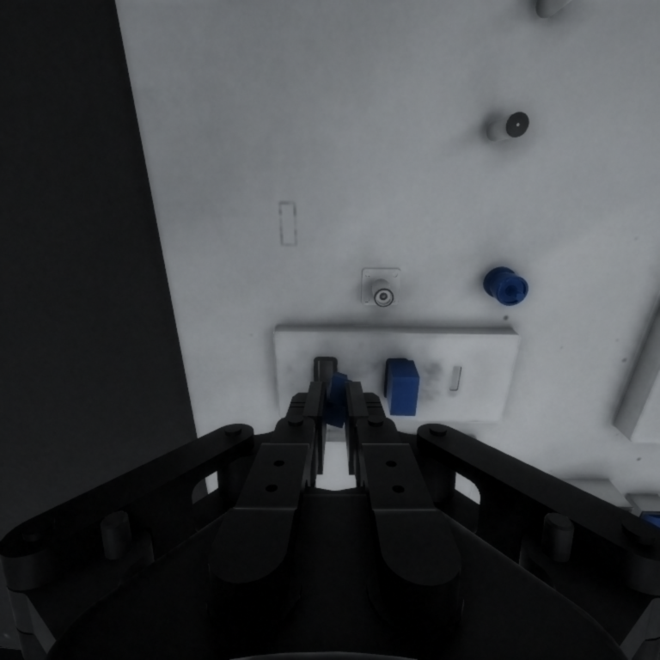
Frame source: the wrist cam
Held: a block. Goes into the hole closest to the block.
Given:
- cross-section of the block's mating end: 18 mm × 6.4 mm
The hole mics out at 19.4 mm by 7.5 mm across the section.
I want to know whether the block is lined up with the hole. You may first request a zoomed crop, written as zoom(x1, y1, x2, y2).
zoom(270, 340, 380, 450)
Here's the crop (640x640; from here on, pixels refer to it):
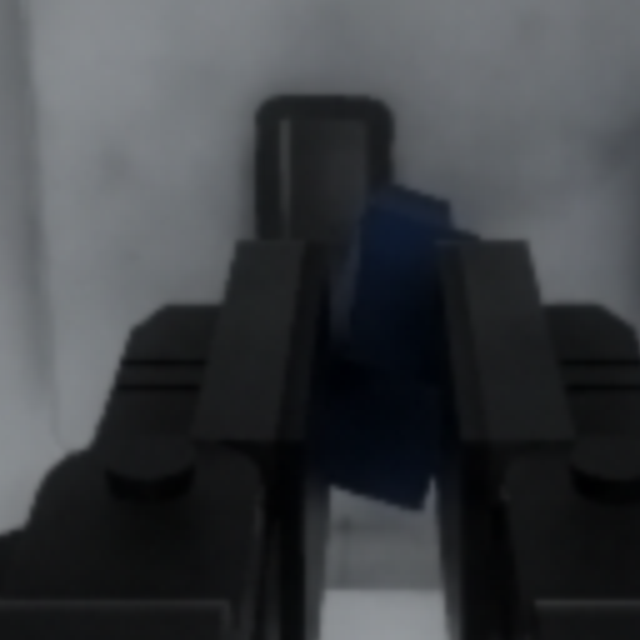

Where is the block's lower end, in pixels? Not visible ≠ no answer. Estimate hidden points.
[381, 287]

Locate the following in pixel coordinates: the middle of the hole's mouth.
[324, 217]

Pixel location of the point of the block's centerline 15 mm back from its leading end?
[381, 364]

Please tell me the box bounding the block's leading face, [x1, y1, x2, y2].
[312, 178, 451, 393]

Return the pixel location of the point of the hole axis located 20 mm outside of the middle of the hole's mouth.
[312, 353]

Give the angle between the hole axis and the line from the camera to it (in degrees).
31

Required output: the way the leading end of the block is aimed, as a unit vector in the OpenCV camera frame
[0.01, -0.23, 0.97]

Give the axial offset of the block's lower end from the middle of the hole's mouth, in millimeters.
7.4

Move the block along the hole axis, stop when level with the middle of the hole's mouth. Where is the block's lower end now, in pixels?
[383, 239]

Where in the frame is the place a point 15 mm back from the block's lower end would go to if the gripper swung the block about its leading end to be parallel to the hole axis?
[377, 396]

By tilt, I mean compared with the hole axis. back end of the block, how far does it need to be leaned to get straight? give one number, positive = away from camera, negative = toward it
+10°

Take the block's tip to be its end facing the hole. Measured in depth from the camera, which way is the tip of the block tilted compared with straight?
Away from the camera

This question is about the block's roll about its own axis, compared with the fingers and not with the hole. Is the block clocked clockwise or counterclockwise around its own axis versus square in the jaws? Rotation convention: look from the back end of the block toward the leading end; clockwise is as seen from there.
Clockwise

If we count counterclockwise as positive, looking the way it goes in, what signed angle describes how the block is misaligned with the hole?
-17°

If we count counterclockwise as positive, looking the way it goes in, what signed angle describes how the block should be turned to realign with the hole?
17°

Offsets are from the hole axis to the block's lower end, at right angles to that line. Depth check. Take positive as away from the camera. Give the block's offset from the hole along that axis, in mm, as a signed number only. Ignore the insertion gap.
+1.8

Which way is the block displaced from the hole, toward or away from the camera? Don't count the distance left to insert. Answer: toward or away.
away
